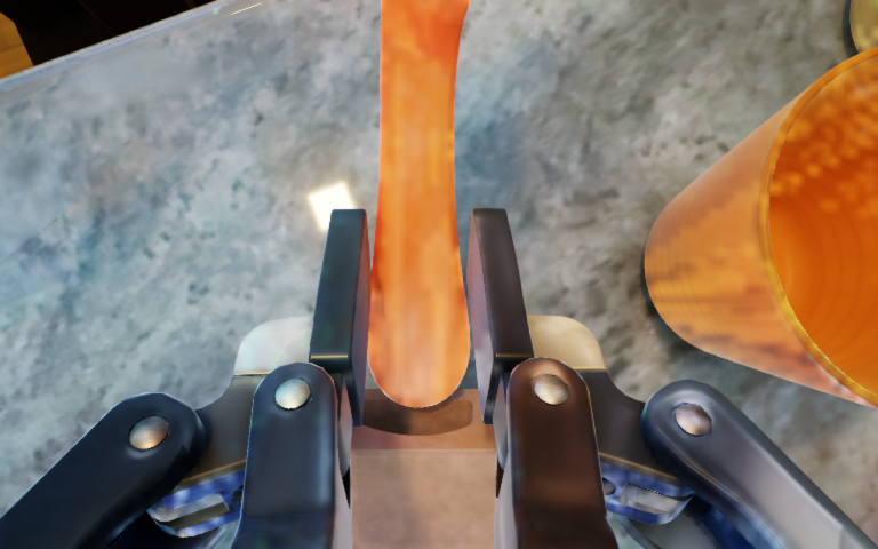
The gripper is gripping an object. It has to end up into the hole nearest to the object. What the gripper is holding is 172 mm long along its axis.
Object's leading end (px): (416, 398)
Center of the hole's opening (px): (415, 416)
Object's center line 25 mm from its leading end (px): (418, 322)
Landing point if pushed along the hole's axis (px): (416, 411)
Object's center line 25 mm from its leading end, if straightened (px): (418, 312)

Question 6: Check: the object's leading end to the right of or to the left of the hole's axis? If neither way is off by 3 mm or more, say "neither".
neither

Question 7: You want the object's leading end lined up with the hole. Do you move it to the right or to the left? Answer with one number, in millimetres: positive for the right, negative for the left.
-0.2

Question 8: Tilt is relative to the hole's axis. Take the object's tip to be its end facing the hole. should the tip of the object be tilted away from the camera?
no

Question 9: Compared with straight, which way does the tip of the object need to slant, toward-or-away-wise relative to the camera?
Toward the camera

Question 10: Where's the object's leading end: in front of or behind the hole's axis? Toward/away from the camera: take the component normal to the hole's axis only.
Behind
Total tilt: 8.9 degrees
